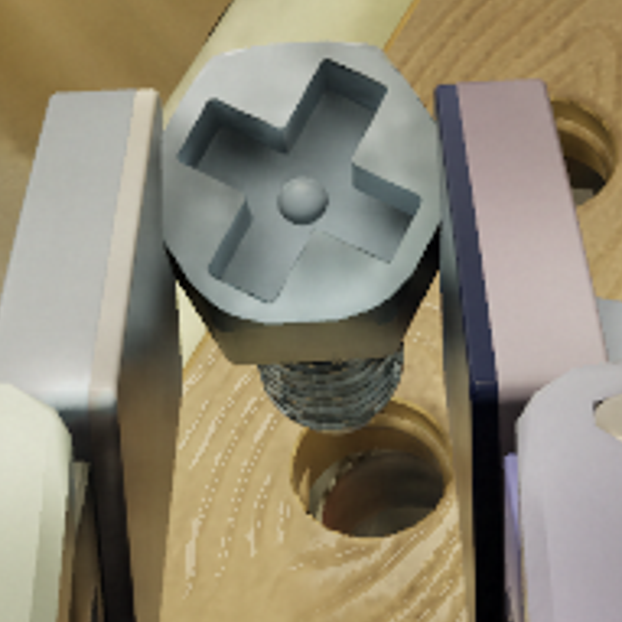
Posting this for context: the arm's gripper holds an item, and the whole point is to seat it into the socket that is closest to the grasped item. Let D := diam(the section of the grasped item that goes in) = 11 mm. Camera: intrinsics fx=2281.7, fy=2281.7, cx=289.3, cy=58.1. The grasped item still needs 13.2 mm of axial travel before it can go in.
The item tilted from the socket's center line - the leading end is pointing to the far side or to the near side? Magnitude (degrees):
far side, 18 deg
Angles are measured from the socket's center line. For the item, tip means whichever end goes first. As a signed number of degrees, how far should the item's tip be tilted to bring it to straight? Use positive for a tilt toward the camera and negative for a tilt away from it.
+18°
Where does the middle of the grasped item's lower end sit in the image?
[335, 385]
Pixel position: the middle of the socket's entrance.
[371, 465]
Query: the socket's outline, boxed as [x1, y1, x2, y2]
[293, 397, 450, 536]
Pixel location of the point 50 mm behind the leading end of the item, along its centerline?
[299, 183]
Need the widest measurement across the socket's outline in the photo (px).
158 px
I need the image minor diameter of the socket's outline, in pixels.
138 px
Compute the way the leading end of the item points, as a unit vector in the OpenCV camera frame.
[0.06, 0.38, 0.92]
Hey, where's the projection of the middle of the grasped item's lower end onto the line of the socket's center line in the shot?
[357, 382]
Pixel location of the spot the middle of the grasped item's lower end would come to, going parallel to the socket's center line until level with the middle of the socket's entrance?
[350, 468]
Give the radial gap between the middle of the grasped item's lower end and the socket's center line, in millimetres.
2 mm
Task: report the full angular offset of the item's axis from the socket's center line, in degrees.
18 deg
